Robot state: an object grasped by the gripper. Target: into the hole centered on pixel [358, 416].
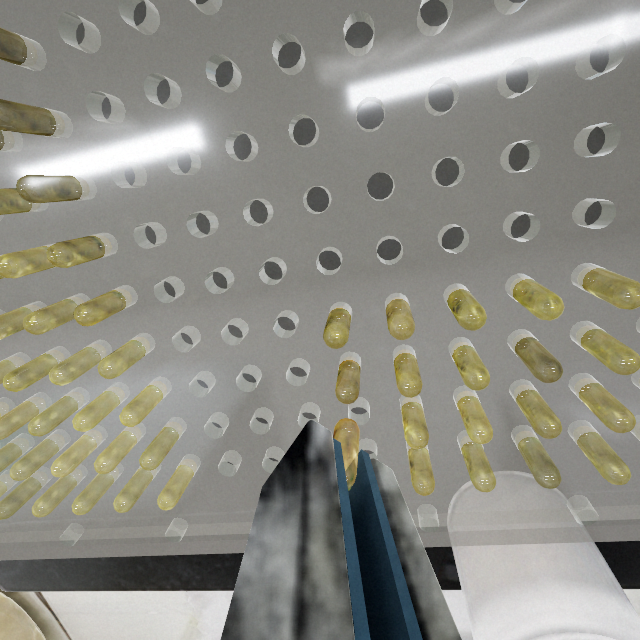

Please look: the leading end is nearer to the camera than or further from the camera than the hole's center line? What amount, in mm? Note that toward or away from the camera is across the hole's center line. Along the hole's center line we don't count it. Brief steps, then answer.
Leading end at (347, 422), hole at (358, 416)
Gap along the axis ≈ 17.2 mm
Pushed straight in, it lands at (350, 385)
Its miss has a component of 29.7 px nearer to the camera
Scale that way ≈ 2.97 px/mm
Offset = 29.7 / 2.97 = 10.0 mm
So: 10.0 mm nearer

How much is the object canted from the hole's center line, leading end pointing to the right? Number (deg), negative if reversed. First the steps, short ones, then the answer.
Leading end at (347, 422)
10 mm back along its center line: (344, 453)
If it were straight, that would be at (345, 450)
The difference has a component of 0.3 px to the left
At about 4.64 px/mm, that's 0.3 / 4.64 = 0.1 mm
Its tail end leans asin(0.1 / 10) = 1° that way, so its leading end points to the right
So: 1

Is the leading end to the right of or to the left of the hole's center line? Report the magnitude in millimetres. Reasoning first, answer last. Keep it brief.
Leading end at (347, 422), hole at (358, 416)
Gap along the axis ≈ 17.2 mm
Pushed straight in, it lands at (350, 385)
Its miss has a component of 9.7 px to the left
Scale that way ≈ 3.49 px/mm
Offset = 9.7 / 3.49 = 2.8 mm
So: 2.8 mm left

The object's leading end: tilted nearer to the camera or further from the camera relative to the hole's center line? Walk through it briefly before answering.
Leading end at (347, 422)
10 mm back along its center line: (344, 453)
If it were straight, that would be at (345, 450)
The difference has a component of 2.4 px further from the camera
At about 3.72 px/mm, that's 2.4 / 3.72 = 0.6 mm
Its tail end leans asin(0.6 / 10) = 3° that way, so its leading end points nearer to the camera
So: nearer
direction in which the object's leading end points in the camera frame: [0.13, -0.41, 0.90]
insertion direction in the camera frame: [0.12, -0.35, 0.93]
